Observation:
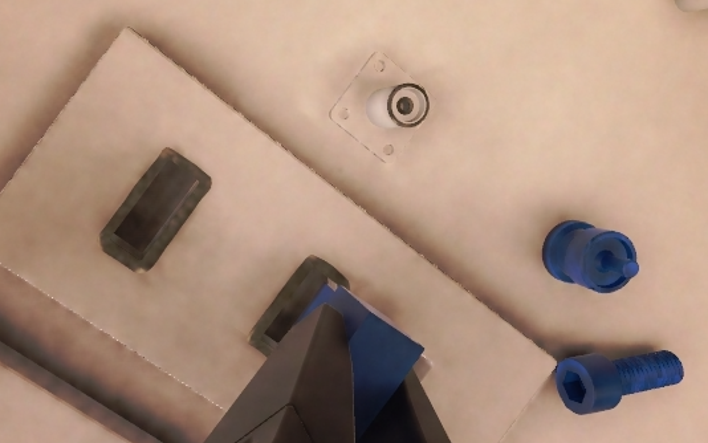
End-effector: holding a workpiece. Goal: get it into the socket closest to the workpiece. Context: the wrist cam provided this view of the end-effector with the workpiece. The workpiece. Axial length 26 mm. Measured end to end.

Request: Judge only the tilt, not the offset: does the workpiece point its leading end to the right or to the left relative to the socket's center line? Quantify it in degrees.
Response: left, 3.8°

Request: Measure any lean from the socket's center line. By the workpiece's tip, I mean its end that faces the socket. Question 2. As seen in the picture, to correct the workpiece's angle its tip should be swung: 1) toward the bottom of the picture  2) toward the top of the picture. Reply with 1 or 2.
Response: 1

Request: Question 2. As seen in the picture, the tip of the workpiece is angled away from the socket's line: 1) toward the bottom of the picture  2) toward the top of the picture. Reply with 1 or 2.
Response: 2

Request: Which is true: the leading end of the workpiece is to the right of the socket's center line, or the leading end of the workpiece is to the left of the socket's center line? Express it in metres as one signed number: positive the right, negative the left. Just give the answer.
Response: 0.0003

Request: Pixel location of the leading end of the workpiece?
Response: (315, 330)

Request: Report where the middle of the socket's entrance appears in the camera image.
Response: (305, 316)

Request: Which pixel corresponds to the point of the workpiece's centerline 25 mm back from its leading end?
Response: (358, 382)

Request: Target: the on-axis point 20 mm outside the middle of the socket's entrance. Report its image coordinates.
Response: (327, 345)

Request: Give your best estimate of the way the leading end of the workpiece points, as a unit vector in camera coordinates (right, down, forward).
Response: [-0.24, -0.19, 0.95]

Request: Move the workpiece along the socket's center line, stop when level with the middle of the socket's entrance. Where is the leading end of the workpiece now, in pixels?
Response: (306, 319)

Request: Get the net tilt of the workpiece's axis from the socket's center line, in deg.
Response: 5.1°
